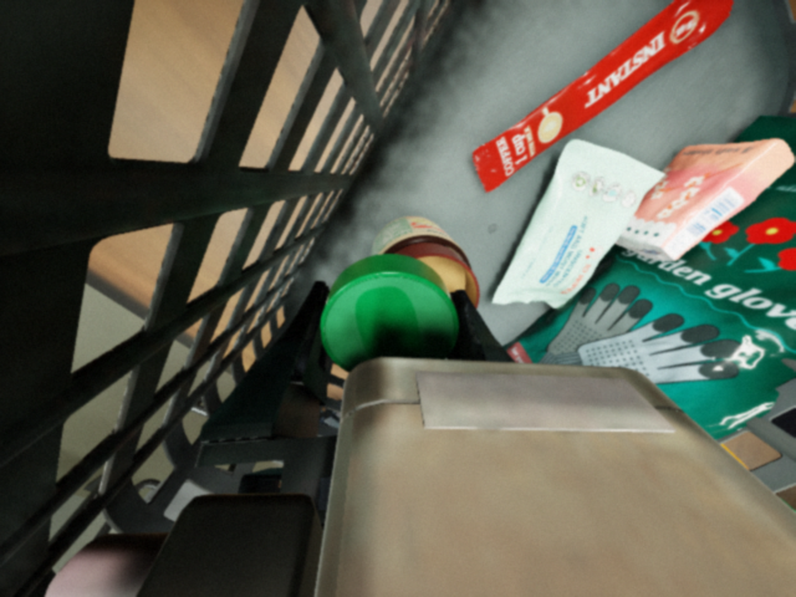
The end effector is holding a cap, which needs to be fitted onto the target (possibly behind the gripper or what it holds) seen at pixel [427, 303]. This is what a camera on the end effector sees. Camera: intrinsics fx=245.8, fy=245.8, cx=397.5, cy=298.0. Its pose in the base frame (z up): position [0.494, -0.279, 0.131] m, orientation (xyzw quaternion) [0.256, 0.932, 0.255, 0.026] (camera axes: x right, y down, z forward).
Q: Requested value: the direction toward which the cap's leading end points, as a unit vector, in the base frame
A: [-0.04, 0.00, -1.00]

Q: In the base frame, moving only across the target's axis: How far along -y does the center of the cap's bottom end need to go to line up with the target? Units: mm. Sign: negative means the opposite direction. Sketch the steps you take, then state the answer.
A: Move right ≈ 21.8 mm, along [-0.96, 0.29, 0.00]
Move to the far side ≈ 2.1 mm, along [0.29, 0.96, 0.00]
y: 21.8 × 0.29 + 2.1 × 0.96 = 8.3 mm
Final answer: -8.3

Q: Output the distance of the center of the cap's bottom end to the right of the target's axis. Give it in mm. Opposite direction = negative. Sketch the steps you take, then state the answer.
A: Leading end at (389, 311), target at (427, 303)
Gap along the axis ≈ 2.8 mm
Pushed straight on, it lands at (389, 309)
Its miss has a component of 38.9 px left
Scale that way ≈ 1.78 px/mm
Offset = 38.9 / 1.78 = 21.9 mm
Final answer: -21.9

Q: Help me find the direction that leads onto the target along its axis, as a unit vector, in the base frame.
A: [0.00, 0.00, -1.00]

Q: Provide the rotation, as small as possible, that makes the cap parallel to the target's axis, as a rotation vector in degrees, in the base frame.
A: [0, -2, 0]

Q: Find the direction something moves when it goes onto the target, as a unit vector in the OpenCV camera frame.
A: [-0.08, -0.49, 0.87]

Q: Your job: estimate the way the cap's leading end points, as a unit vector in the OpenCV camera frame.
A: [-0.05, -0.50, 0.86]
